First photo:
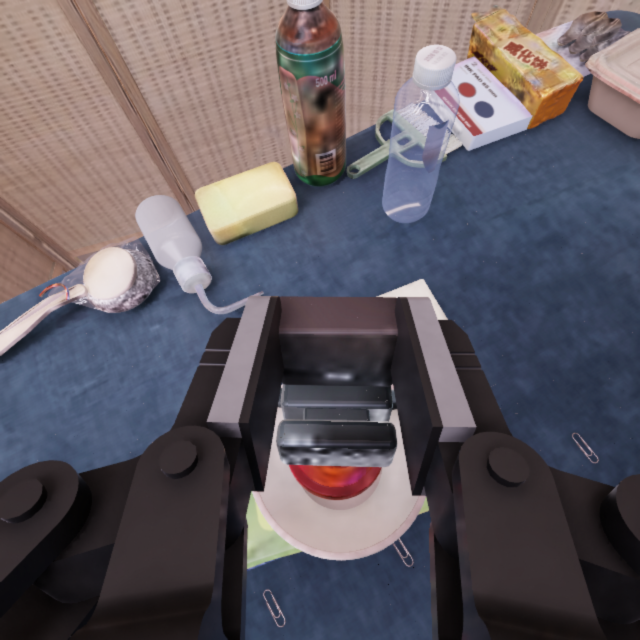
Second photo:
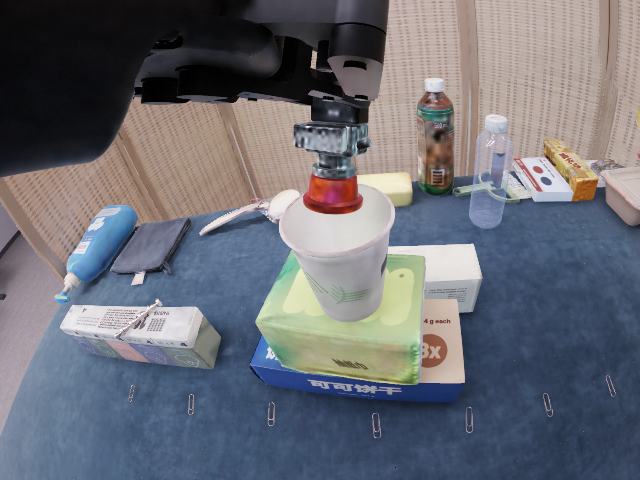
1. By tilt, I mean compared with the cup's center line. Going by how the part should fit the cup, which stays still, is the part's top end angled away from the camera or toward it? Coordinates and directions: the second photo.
The top end is angled 14 degrees away from the camera.

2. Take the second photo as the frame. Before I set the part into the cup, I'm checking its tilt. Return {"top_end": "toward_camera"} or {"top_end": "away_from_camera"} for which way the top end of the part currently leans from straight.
{"top_end": "away_from_camera"}

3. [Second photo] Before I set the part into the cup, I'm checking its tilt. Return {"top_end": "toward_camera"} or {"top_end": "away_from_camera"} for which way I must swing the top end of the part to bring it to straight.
{"top_end": "toward_camera"}

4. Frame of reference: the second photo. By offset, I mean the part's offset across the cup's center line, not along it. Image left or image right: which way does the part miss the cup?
Image left

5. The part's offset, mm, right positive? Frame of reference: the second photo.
-1 mm

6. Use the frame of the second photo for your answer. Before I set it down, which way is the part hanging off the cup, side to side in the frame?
Left

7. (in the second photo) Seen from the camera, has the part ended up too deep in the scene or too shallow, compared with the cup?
Too deep

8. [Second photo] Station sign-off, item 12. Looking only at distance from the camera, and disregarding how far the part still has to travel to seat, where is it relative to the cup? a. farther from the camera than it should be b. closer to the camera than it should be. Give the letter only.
a

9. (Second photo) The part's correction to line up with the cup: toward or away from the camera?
Toward

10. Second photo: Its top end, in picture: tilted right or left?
right
